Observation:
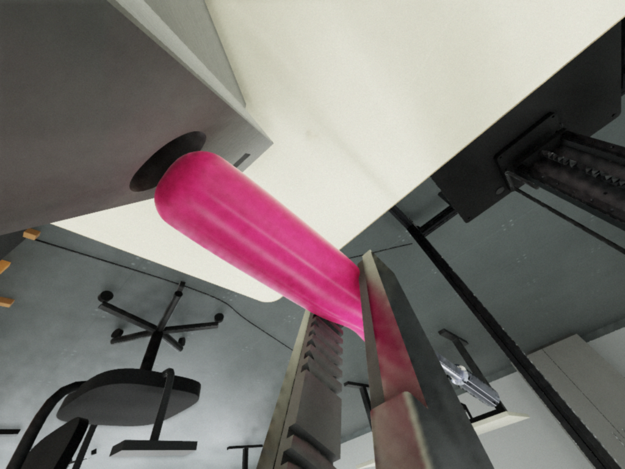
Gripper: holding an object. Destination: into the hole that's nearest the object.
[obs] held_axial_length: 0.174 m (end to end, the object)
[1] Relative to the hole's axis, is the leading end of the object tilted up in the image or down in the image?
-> Down
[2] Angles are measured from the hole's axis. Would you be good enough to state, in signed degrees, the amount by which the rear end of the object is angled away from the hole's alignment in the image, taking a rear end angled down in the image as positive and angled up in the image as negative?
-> -11°
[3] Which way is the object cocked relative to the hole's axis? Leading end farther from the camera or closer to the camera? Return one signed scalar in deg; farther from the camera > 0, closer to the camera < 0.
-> -4
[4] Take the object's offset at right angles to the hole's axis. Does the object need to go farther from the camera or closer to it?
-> Farther from the camera, by 3 mm.
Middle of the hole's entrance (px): (171, 162)
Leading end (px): (167, 170)
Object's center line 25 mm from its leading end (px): (253, 230)
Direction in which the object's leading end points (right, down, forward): [-0.73, -0.57, -0.37]
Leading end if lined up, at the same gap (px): (176, 168)
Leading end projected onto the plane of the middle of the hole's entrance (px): (161, 164)
